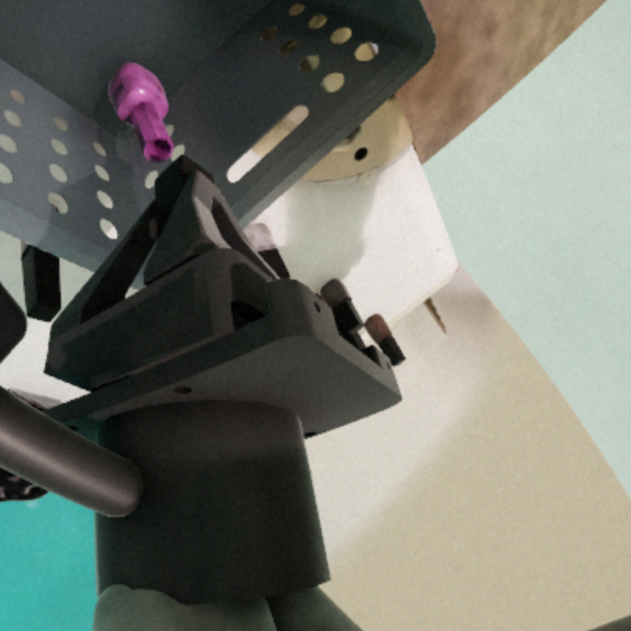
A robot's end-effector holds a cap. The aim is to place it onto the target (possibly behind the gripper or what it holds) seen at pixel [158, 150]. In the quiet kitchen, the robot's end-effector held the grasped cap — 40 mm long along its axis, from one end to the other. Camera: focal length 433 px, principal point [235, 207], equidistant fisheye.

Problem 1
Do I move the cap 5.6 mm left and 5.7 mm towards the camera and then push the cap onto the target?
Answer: No. Swing the cap's tail end 13 degrees right and 4 degrees away from the camera, pivoting on its leading end. Then make that move, and push it straight on.
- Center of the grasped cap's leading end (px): [184, 179]
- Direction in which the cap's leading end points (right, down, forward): [-0.11, -0.66, 0.75]
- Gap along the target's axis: 20.2 mm
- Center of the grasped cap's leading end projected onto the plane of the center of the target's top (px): [173, 154]
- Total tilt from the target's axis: 14 degrees
